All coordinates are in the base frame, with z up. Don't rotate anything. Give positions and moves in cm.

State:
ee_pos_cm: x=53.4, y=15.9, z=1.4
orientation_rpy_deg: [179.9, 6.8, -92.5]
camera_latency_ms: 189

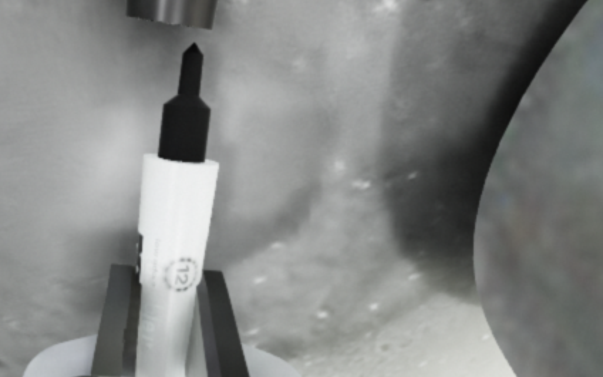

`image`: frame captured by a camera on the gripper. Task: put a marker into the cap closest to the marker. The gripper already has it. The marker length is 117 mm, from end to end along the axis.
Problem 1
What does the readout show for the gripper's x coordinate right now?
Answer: 53.4
